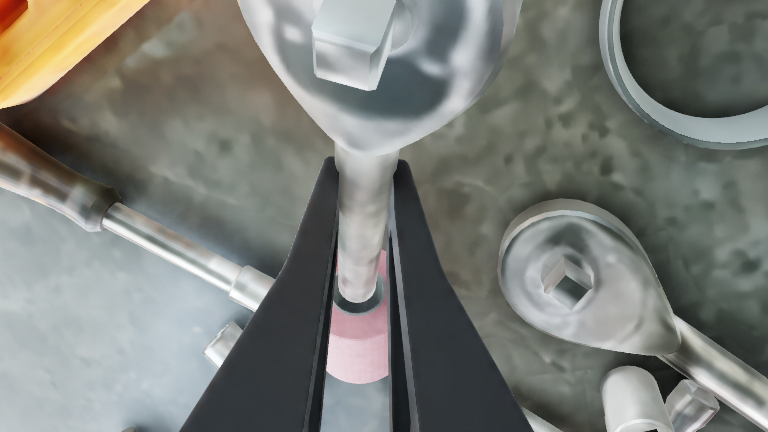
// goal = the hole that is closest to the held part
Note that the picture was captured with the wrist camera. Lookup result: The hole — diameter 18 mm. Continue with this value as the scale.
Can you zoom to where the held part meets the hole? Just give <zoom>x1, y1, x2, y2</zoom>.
<zoom>280, 200, 430, 350</zoom>
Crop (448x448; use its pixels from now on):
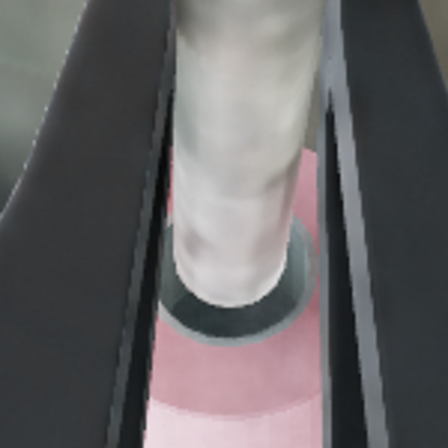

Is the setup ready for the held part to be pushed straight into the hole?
Not yet. Swing the held part's rear end 3° to the left and 10° further from the camera, pivoting on its leading end. Then slide it straight in.
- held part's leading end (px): [229, 257]
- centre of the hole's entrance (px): [230, 266]
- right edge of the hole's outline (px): [309, 261]
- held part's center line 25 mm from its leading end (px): [236, 176]
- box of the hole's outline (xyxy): [152, 199, 308, 337]
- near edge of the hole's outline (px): [235, 338]
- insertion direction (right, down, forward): [0.00, 0.58, 0.81]
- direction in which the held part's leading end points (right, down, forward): [-0.07, 0.43, 0.90]
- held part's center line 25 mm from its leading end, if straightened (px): [221, 138]
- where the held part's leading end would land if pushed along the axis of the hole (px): [230, 269]
